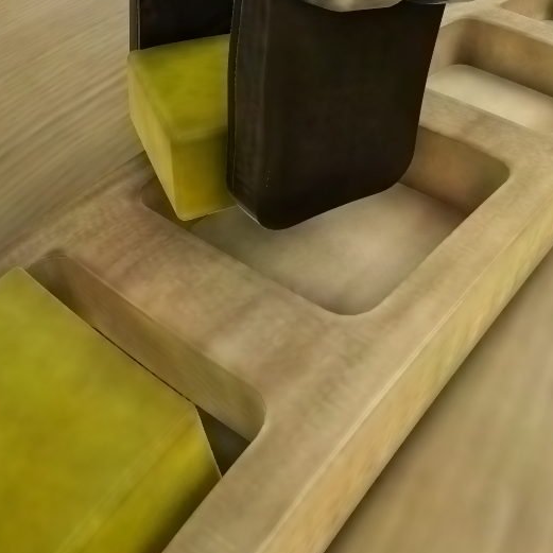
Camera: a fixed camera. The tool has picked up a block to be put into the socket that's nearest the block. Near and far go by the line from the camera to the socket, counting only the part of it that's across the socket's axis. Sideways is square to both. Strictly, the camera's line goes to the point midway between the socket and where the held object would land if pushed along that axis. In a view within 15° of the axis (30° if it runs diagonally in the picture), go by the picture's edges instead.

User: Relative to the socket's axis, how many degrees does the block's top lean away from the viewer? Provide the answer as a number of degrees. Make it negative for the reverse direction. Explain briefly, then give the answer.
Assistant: If it were straight, the block would be seen about 60° from end-on
It's seen about 63° from end-on
Its top leans 63 - 60 = 3° away from the viewer, so its lower end points toward the viewer
Answer: 3

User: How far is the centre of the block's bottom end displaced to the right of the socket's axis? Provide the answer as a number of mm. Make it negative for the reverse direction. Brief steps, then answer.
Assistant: Lower end at (258, 138), socket at (327, 174)
Gap along the axis ≈ 1.9 mm
Pushed straight in, it lands at (258, 150)
Its miss has a component of 68.4 px to the left
Scale that way ≈ 7.21 px/mm
Offset = 68.4 / 7.21 = 9.5 mm
Answer: -9.5

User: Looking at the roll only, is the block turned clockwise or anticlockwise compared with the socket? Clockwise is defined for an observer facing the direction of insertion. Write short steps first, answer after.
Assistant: Across its lower end, its midline runs from (149, 165) to (357, 119)
Matched to the socket, that would run from (171, 185) to (330, 104)
So it's rolled about 24° clockwise
Answer: clockwise

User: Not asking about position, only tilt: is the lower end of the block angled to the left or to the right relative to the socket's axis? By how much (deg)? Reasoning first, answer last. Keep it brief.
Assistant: Lower end at (258, 138)
10 mm back along its center line: (260, 70)
If it were straight, that would be at (257, 72)
The difference has a component of 3.1 px to the right
At about 7.51 px/mm, that's 3.1 / 7.51 = 0.4 mm
Its top leans asin(0.4 / 10) = 2° that way, so its lower end points to the left
Answer: left, 2°

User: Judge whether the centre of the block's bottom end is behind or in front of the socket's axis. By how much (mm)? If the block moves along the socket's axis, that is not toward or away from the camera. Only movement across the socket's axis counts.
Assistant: behind, 7.1 mm

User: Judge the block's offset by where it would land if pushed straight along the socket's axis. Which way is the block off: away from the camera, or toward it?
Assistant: away

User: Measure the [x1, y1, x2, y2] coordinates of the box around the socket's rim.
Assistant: [125, 84, 521, 326]

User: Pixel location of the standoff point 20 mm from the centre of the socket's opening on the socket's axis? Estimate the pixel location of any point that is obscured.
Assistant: (335, 32)

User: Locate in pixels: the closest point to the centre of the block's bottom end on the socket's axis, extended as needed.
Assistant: (327, 162)
